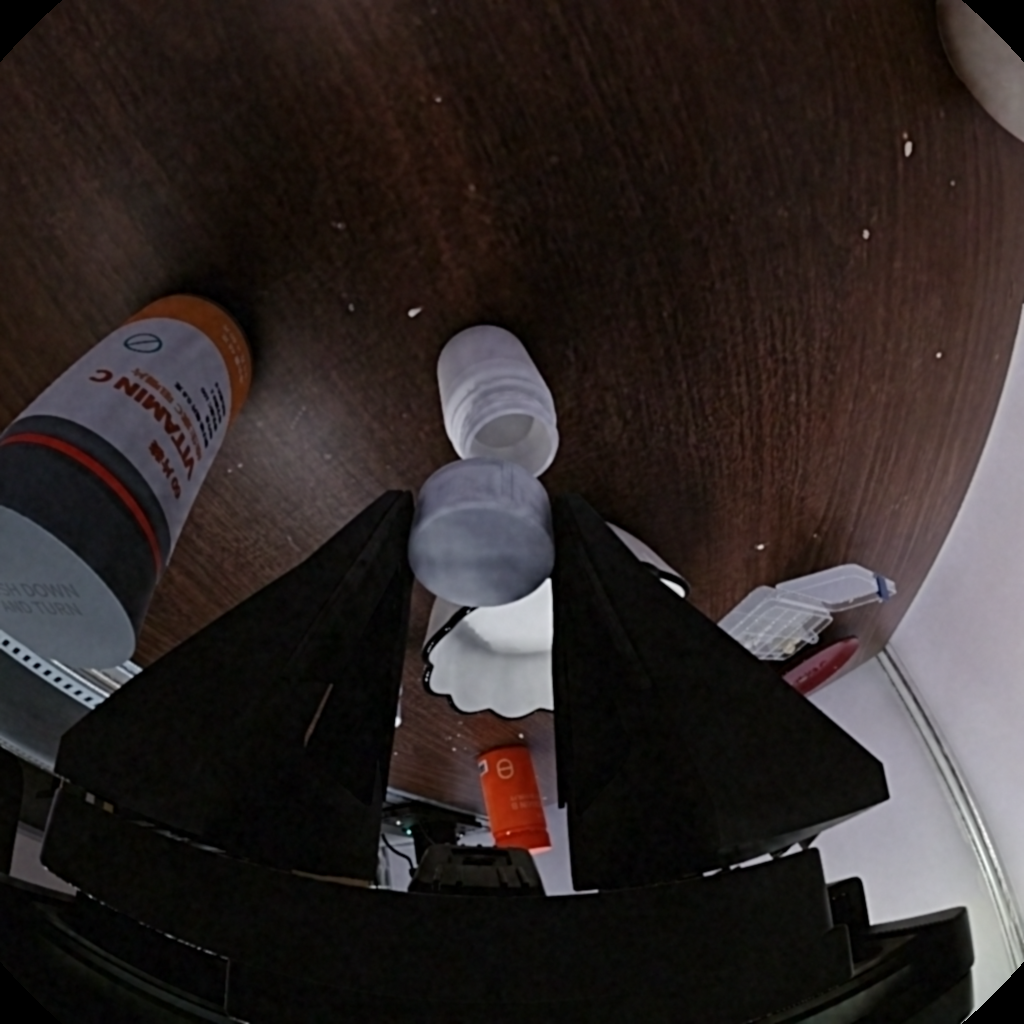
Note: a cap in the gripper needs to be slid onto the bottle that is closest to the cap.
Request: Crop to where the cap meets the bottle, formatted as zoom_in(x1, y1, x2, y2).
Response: zoom_in(310, 300, 590, 580)
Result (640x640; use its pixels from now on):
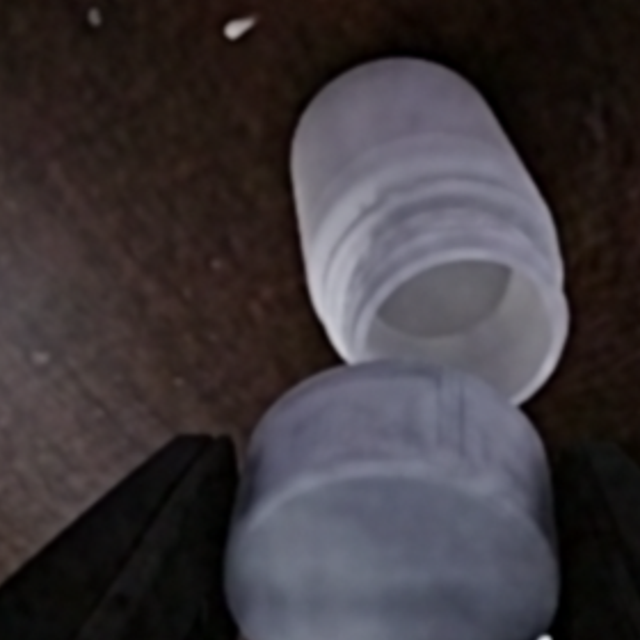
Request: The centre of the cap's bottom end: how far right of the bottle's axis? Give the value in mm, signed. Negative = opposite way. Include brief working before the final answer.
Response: Leading end at x=396, y=488, bottle at x=461, y=343
Gap along the axis ≈ 24.4 mm
Pushed straight on, it lands at x=364, y=345
Its miss has a component of 94.0 px left
Scale that way ≈ 8.77 px/mm
Offset = 94.0 / 8.77 = 10.7 mm
Answer: -10.7
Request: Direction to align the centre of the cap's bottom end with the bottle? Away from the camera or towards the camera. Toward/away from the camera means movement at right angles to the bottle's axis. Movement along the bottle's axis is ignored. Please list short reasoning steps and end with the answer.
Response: Leading end at x=396, y=488, bottle at x=461, y=343
Gap along the axis ≈ 24.4 mm
Pushed straight on, it lands at x=364, y=345
Its miss has a component of 24.4 px towards the camera
Scale that way ≈ 7.12 px/mm
Offset = 24.4 / 7.12 = 3.4 mm
Answer: Away
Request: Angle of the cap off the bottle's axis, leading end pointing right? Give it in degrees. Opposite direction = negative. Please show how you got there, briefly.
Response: Leading end at x=396, y=488
10 mm back along its center line: x=392, y=558
If it were straight, that would be at x=413, y=562
The difference has a component of 18.3 px left
At about 11.23 px/mm, that's 18.3 / 11.23 = 1.6 mm
Its back end leans asin(1.6 / 10) = 9° that way, so its leading end points right
Answer: 9
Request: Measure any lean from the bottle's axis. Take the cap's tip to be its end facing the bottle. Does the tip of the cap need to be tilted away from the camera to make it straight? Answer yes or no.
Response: no
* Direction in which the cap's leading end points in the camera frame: [-0.01, -0.62, 0.78]
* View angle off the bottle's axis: 36 degrees
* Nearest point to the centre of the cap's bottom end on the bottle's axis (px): x=509, y=482
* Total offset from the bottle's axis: 11.3 mm
